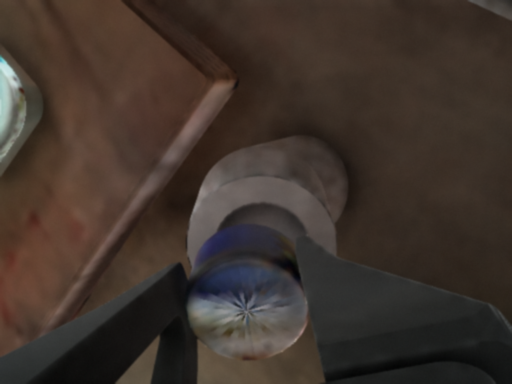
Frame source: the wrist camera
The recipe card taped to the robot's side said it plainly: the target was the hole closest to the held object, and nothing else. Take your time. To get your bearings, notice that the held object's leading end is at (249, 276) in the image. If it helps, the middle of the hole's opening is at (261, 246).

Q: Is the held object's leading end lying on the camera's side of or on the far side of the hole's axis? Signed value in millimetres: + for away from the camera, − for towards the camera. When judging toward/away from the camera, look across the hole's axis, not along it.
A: -7.9
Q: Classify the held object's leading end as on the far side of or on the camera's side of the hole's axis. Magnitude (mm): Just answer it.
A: 7.9 mm to the camera's side
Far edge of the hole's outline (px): (259, 288)
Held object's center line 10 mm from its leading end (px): (247, 296)
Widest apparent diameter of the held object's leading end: 114 px
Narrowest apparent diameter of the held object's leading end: 100 px
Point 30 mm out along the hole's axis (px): (260, 296)
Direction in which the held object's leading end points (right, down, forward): [0.02, -0.35, 0.94]
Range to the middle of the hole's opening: 17.3 cm
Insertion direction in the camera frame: [0.02, -0.35, 0.94]
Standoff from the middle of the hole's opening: 33.3 mm
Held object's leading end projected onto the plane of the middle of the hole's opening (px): (252, 224)
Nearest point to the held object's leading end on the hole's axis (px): (260, 302)
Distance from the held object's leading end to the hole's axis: 8.6 mm
